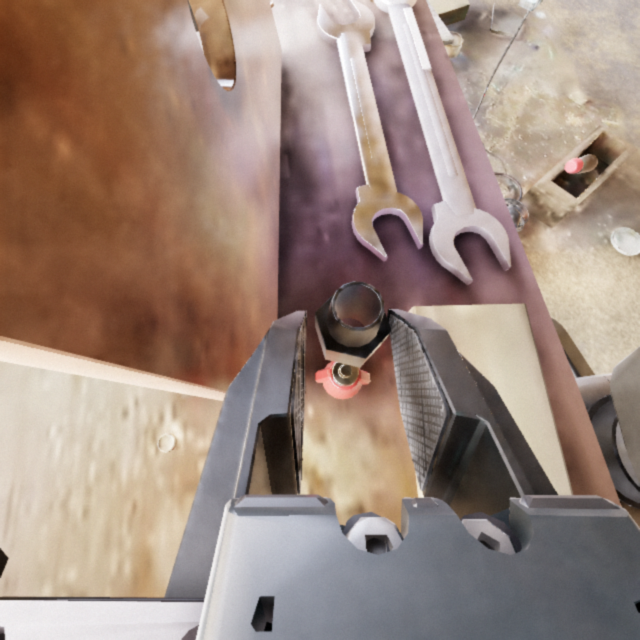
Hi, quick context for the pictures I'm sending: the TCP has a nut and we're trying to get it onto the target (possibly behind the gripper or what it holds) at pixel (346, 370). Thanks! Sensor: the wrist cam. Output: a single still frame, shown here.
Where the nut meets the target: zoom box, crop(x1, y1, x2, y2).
crop(300, 290, 410, 400)
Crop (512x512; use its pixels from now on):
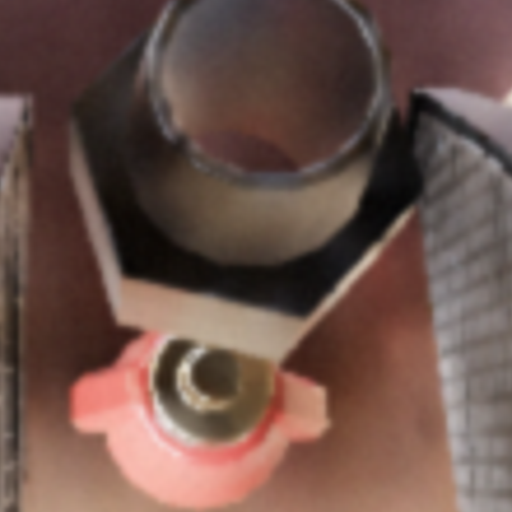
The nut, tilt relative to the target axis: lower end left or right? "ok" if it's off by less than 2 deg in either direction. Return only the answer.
ok
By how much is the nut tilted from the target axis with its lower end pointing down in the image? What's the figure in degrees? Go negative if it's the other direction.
0
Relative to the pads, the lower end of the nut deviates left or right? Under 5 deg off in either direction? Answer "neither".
neither
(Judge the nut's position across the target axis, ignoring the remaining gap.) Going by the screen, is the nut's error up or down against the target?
The error is up on the screen.
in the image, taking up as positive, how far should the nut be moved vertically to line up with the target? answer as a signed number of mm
-10.4 mm
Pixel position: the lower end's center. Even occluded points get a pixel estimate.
(227, 209)
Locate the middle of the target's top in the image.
(214, 374)
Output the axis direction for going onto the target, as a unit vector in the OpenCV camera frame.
[-0.01, 0.32, 0.95]
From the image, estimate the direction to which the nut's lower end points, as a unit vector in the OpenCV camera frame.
[0.00, 0.32, 0.95]
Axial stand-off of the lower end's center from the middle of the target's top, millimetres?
Hard to tell from nearly end-on: roughly 3 to 17 mm. A side view would settle it.
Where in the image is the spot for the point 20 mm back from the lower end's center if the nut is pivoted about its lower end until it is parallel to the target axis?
(255, 125)
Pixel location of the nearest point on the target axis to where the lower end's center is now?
(229, 341)
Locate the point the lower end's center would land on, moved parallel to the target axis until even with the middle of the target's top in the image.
(212, 254)
